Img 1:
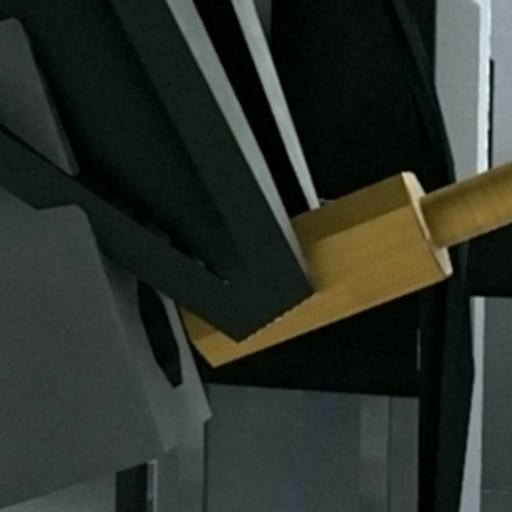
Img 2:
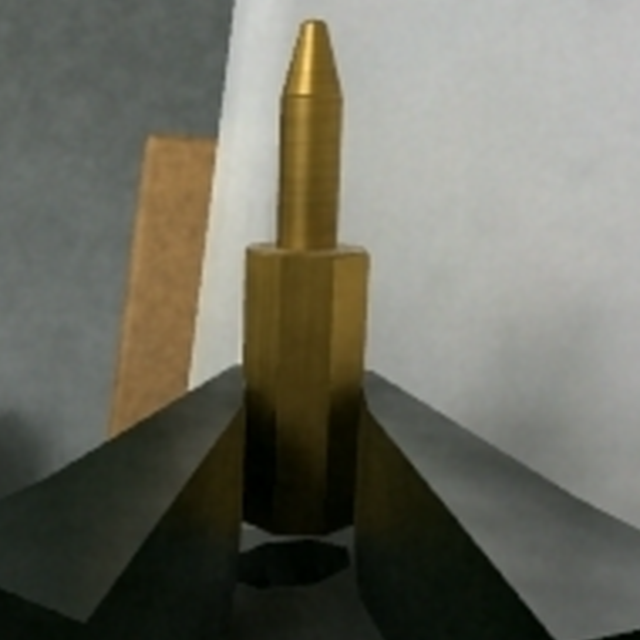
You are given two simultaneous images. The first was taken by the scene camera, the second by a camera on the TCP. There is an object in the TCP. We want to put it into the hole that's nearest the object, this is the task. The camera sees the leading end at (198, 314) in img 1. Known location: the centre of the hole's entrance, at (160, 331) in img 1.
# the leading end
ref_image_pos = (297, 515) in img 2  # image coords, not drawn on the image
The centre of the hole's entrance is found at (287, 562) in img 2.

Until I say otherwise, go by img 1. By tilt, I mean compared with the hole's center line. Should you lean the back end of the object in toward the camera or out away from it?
away
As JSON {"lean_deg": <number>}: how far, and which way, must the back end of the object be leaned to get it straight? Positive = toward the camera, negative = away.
{"lean_deg": -8}
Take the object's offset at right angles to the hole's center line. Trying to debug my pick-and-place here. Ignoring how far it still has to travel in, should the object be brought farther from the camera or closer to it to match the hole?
Farther
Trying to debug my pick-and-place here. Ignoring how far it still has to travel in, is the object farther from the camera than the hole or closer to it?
Closer
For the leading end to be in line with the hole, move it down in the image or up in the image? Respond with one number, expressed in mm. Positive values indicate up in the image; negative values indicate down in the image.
-0.4
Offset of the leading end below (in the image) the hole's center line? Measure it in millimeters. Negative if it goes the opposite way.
-0.4
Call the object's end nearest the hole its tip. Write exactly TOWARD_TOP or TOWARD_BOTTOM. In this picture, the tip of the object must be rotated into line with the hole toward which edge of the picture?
TOWARD_TOP
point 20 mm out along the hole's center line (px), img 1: (325, 275)
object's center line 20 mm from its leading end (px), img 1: (361, 250)
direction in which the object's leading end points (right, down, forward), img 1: [-0.90, 0.36, 0.26]
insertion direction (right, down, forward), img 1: [-0.94, 0.32, 0.13]
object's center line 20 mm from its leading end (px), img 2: (304, 327)
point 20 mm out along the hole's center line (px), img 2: (267, 378)
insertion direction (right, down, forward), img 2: [0.11, 0.98, 0.17]
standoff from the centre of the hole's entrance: 5.2 mm
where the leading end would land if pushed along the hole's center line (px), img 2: (302, 562)
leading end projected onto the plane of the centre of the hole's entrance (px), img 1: (155, 329)
